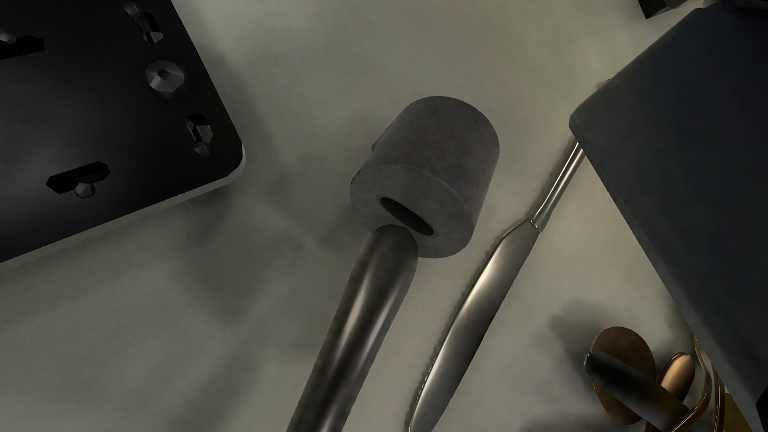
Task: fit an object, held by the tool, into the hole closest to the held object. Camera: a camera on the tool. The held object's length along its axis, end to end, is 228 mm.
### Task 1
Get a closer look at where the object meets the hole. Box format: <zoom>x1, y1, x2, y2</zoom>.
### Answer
<zoom>250, 152, 530, 432</zoom>
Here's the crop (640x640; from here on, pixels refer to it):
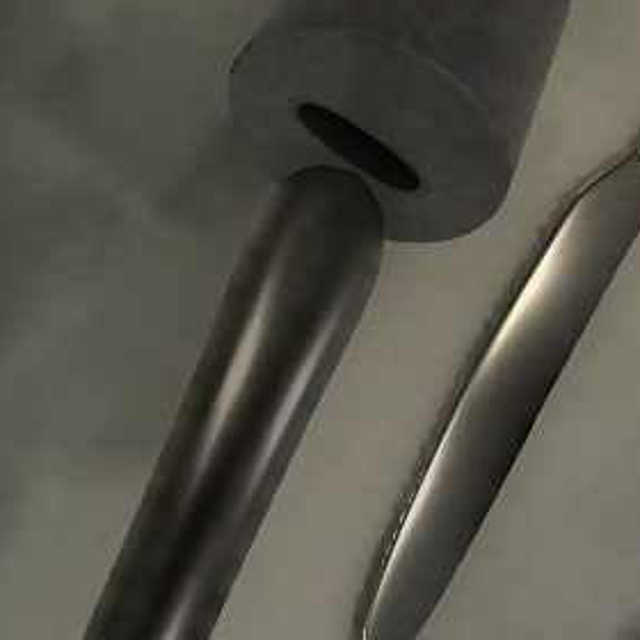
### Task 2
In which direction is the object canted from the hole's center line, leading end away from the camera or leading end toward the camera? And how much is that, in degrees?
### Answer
0°
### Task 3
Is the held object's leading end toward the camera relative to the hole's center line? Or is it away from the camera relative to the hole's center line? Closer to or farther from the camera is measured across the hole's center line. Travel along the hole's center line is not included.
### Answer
away
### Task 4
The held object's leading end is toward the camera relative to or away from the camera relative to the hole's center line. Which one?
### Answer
away
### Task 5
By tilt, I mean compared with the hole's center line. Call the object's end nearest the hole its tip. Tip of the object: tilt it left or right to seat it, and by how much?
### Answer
Right by 4°
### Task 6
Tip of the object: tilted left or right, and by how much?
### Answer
Left by 4°
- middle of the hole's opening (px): (358, 148)
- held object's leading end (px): (348, 177)
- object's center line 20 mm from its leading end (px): (293, 307)
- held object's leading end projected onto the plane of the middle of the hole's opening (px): (357, 161)
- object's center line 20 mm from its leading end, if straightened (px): (283, 302)
